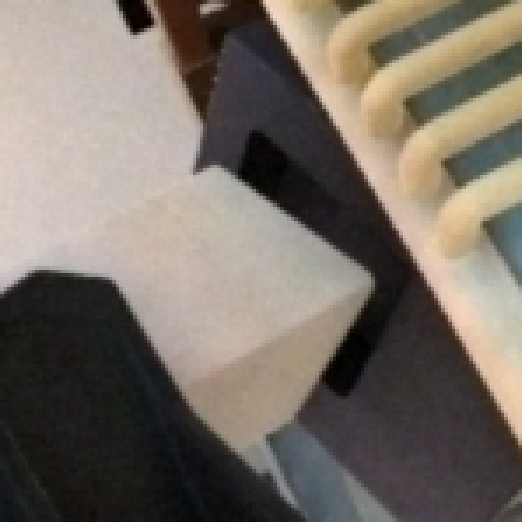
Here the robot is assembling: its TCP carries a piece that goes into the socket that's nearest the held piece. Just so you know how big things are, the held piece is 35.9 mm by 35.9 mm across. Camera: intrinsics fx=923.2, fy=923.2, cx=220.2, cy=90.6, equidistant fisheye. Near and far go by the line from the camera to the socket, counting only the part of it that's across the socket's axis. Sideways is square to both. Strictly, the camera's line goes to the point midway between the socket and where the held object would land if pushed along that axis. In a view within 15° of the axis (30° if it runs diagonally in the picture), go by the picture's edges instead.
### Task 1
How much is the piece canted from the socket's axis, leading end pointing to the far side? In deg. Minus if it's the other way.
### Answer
20
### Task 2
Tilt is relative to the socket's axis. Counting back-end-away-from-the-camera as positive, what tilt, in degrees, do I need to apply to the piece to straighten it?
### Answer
20 degrees
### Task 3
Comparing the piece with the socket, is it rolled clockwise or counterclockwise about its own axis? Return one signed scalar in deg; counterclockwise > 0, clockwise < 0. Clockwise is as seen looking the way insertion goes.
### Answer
2
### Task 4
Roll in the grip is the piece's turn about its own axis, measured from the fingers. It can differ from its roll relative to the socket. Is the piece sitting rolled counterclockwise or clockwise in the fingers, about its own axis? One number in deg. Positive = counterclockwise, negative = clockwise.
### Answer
3
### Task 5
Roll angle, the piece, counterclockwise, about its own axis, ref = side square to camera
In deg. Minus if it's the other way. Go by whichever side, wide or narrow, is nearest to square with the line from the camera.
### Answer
26
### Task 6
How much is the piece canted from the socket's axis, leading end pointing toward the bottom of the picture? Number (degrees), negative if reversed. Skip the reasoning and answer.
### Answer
0
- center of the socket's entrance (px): (300, 269)
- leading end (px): (253, 296)
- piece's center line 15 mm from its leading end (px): (205, 323)
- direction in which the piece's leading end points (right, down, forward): [0.55, -0.12, 0.82]
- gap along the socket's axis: 12 mm
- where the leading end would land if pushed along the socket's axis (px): (299, 269)
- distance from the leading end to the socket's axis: 0 mm
